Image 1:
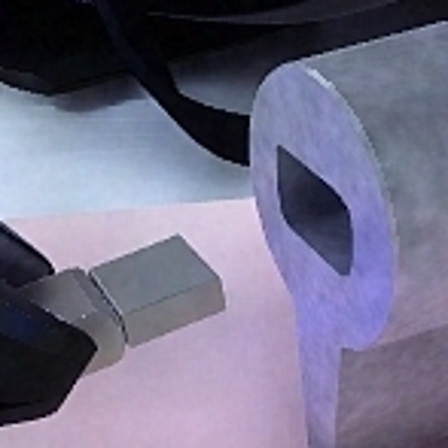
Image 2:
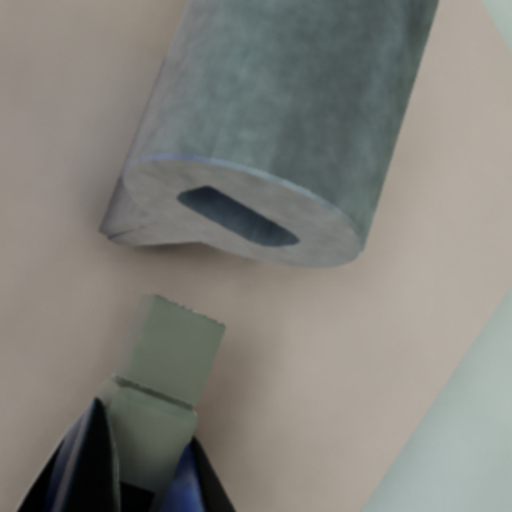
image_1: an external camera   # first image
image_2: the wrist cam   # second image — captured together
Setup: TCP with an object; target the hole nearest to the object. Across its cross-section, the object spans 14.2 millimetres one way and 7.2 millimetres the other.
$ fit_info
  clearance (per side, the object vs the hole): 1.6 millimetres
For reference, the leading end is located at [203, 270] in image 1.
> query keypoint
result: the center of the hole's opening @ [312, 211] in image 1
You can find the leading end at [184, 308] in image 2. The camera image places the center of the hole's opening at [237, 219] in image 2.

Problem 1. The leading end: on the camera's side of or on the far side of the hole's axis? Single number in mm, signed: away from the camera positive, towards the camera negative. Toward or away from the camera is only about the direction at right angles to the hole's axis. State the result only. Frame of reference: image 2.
+3.1

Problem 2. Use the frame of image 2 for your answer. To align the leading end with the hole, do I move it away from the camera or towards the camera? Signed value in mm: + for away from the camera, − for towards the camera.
-3.1

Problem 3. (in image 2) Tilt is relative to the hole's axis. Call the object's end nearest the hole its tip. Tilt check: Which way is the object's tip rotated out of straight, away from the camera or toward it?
The tip is rotated 4.9° toward the camera.

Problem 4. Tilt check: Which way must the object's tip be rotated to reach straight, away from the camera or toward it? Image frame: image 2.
The tip must be rotated 4.9° away from the camera.
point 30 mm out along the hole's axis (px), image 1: [63, 285]
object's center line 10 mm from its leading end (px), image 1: [123, 301]
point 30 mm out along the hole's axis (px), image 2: [165, 431]
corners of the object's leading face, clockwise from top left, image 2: [141, 291], [155, 293], [228, 325], [212, 322]
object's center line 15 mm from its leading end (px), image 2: [145, 412]
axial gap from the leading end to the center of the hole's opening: 13.4 mm
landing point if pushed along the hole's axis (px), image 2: [215, 219]
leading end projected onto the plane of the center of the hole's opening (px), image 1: [309, 238]

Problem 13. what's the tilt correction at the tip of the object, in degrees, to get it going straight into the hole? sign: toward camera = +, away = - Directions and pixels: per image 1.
-2.2°

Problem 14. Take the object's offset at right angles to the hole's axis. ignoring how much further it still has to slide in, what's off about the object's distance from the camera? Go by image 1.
it's too far

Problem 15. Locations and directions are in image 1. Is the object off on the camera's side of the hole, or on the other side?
the other side
